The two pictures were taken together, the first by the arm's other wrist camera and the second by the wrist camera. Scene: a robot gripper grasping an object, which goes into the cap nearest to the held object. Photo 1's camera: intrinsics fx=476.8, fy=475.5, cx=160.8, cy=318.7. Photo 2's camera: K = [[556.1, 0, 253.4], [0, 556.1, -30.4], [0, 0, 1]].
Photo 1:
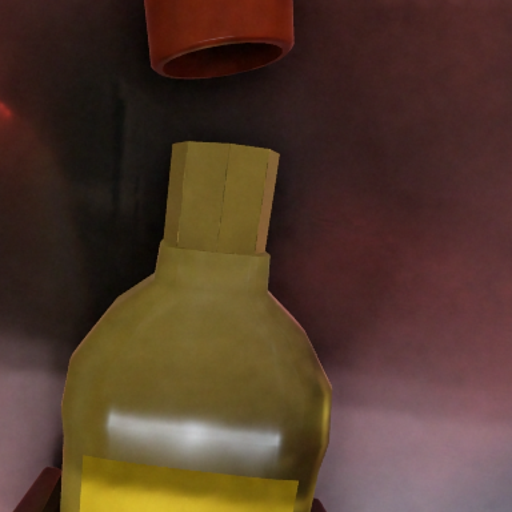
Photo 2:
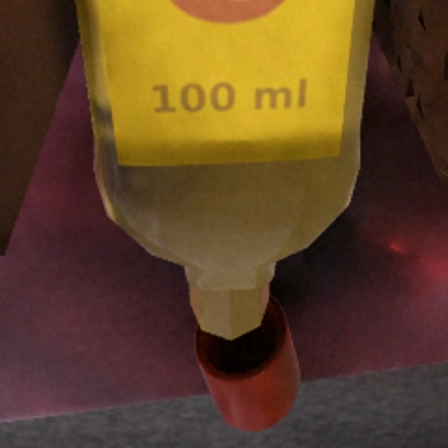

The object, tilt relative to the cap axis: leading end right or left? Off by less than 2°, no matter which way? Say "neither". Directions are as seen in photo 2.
Left

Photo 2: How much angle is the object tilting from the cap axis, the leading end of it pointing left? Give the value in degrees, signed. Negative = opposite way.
11

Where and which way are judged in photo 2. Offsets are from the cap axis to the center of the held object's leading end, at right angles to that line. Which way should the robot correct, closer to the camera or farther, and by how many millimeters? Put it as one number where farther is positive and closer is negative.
+1.6 mm

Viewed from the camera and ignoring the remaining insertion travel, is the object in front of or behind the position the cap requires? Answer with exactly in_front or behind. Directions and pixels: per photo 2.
in_front
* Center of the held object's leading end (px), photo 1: (225, 148)
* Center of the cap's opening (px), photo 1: (221, 62)
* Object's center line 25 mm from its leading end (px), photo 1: (205, 310)
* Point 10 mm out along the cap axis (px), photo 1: (226, 134)
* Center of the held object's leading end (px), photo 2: (229, 300)
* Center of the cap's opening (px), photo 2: (239, 330)
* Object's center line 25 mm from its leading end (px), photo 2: (228, 210)
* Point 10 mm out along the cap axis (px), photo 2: (229, 300)
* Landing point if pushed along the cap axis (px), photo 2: (241, 337)
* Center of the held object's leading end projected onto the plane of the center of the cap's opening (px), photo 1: (219, 59)

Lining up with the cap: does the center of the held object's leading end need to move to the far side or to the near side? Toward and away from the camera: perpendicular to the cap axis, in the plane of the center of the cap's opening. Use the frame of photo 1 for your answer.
Far side

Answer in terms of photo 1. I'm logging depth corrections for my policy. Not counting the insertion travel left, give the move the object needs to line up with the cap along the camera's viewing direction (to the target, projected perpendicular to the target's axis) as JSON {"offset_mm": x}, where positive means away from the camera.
{"offset_mm": 1.5}
